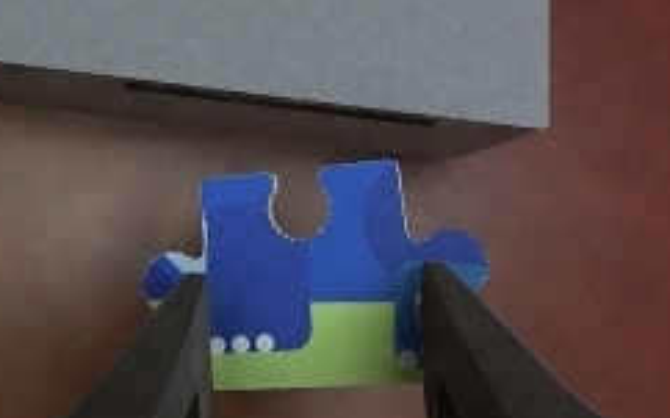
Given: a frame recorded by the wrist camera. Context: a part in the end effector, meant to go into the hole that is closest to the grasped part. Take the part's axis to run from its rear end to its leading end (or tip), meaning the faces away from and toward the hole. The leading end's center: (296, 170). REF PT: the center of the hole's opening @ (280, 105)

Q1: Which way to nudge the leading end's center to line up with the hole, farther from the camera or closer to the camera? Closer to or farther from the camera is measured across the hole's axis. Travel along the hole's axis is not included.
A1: Farther
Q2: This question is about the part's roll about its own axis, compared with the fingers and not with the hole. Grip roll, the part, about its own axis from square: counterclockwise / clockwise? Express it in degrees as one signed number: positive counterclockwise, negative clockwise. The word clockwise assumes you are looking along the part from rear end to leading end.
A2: 12
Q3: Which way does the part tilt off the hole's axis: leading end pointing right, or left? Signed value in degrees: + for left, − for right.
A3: 10
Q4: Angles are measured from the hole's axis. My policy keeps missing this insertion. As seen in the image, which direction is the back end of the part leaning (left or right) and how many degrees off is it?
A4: Right, 10 degrees
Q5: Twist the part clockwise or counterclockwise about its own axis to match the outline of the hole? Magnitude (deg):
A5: 21° clockwise
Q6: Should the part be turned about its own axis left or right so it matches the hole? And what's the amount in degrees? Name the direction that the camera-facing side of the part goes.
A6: 21° right
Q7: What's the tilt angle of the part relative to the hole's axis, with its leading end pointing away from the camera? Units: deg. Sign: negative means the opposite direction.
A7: 0
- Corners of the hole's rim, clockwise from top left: (123, 81), (441, 121), (429, 127), (125, 89)
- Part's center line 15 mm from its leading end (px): (307, 276)
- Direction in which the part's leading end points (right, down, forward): [-0.07, -0.95, 0.29]
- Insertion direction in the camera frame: [0.11, -0.96, 0.27]
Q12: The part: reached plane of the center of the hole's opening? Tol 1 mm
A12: No
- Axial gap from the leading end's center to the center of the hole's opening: 12.3 mm
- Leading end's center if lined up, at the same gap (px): (274, 178)
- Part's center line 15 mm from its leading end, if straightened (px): (287, 276)
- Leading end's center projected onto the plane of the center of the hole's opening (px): (303, 89)
